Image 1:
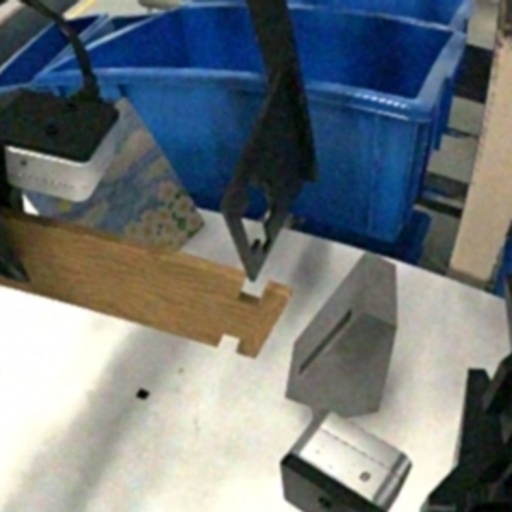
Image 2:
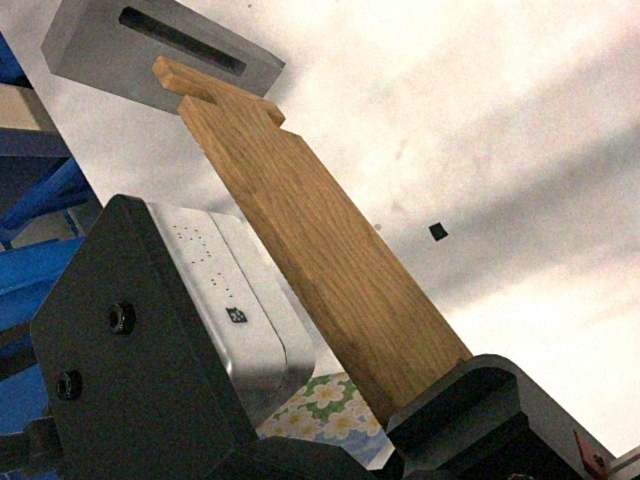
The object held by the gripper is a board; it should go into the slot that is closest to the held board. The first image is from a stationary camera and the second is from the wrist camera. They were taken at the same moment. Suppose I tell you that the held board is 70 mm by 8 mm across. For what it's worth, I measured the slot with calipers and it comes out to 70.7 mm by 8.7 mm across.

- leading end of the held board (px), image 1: (272, 326)
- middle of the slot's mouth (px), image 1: (323, 344)
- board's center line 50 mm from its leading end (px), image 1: (192, 301)
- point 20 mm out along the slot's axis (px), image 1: (293, 332)
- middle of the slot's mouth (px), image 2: (189, 45)
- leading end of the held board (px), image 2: (218, 87)
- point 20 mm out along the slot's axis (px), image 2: (205, 69)
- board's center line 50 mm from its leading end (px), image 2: (272, 161)
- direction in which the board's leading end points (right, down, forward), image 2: [-0.53, -0.74, 0.42]
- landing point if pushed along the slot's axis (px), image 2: (192, 47)
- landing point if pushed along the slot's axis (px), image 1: (322, 345)
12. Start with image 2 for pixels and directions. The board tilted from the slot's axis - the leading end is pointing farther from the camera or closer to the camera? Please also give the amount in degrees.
closer, 3 deg
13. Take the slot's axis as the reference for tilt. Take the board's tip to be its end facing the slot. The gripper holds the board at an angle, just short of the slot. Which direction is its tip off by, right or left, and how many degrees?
Left, 2 degrees
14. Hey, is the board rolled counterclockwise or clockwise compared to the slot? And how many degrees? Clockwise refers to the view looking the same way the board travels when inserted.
clockwise, 1 deg
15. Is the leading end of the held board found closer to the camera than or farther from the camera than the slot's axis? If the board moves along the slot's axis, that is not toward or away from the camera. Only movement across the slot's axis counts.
farther
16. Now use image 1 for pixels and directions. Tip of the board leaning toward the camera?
Yes
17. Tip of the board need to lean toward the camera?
No
